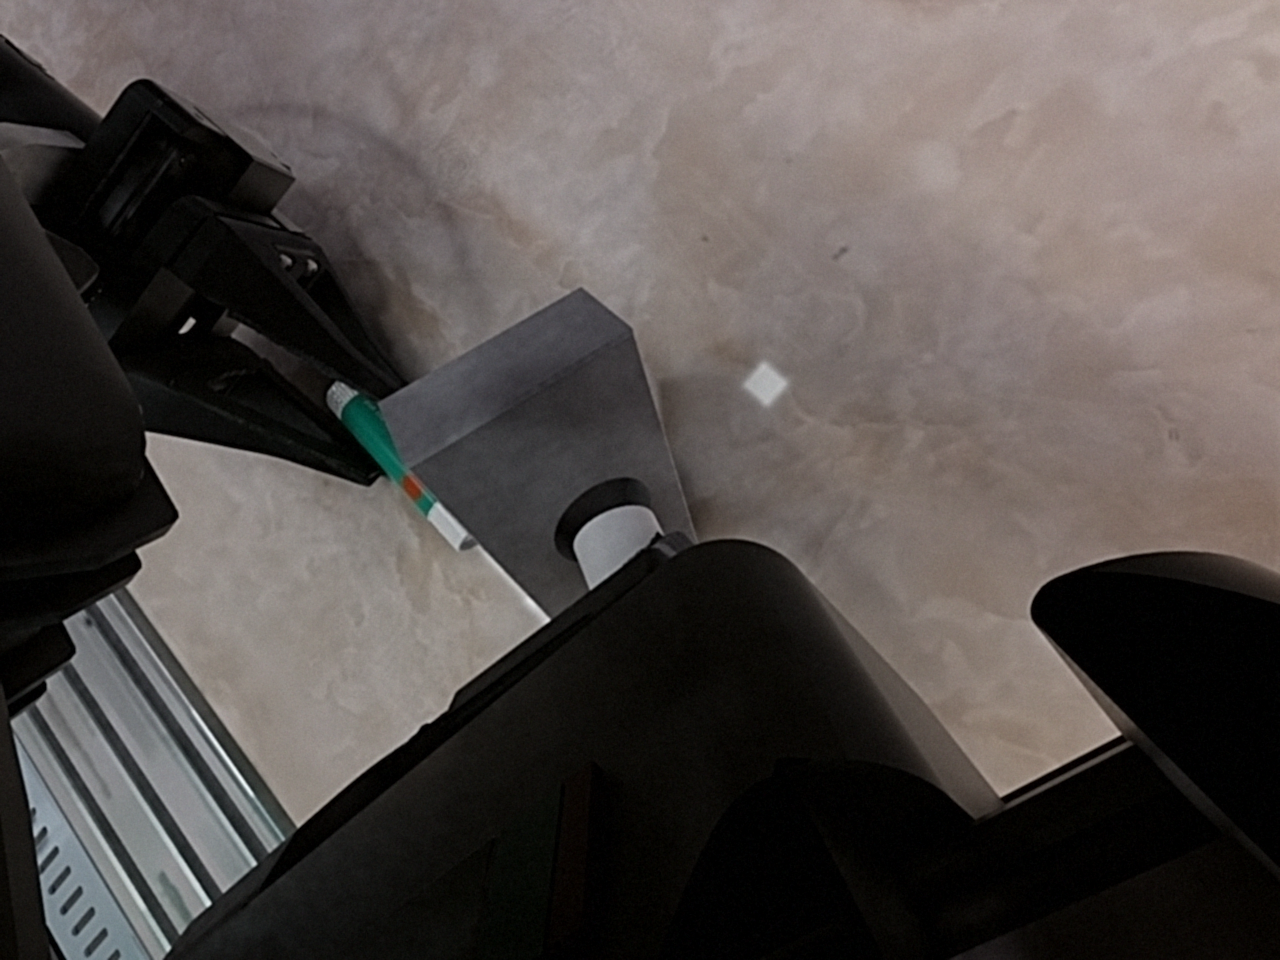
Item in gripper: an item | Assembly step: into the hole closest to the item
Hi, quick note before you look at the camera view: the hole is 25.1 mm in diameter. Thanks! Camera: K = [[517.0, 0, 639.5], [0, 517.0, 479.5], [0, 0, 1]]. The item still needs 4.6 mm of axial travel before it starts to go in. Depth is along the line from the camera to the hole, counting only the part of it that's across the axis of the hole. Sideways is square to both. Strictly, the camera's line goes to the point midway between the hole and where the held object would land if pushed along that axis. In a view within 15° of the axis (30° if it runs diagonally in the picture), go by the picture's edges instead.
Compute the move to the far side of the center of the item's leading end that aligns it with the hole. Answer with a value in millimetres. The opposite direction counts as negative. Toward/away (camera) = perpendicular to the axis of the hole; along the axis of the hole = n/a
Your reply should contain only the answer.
0
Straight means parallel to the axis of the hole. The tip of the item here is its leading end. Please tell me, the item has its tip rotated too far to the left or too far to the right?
Too far to the right.
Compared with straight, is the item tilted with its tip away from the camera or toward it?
It's tilted with its tip toward the camera.
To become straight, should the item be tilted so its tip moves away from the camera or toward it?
It should be tilted so its tip moves away from the camera.
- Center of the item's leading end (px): (615, 534)
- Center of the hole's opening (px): (604, 521)
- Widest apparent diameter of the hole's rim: 110 px
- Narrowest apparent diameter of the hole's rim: 66 px
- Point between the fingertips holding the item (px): (652, 586)
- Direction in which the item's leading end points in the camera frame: [-0.38, -0.73, 0.57]
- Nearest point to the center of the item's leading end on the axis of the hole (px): (614, 534)
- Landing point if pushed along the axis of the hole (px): (605, 520)
